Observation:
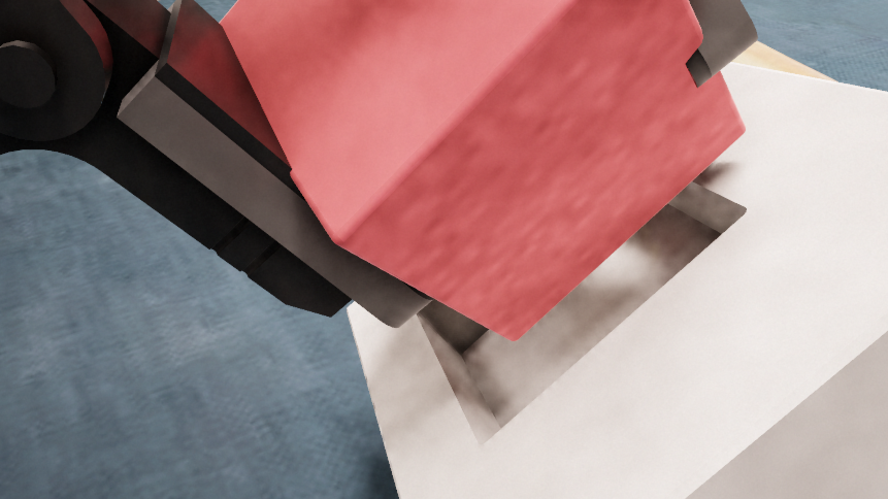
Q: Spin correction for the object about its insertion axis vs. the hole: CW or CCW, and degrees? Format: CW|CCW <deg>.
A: CCW 4
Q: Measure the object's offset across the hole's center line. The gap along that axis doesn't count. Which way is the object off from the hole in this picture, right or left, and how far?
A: Right, 8.7 mm
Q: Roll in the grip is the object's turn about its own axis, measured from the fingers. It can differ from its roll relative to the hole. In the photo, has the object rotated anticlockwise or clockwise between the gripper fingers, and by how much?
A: It has rotated 6° anticlockwise between the fingers.
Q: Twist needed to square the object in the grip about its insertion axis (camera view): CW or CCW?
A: CW
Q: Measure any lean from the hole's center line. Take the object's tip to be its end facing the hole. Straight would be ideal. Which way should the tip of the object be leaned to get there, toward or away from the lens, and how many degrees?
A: Toward the lens, 31°
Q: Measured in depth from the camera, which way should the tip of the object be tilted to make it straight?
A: Toward the camera
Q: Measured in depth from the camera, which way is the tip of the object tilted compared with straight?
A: Away from the camera
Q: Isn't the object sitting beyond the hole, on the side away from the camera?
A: Yes
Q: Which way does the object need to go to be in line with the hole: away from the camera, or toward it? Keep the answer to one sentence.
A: It needs to go toward the camera.
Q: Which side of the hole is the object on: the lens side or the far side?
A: the far side
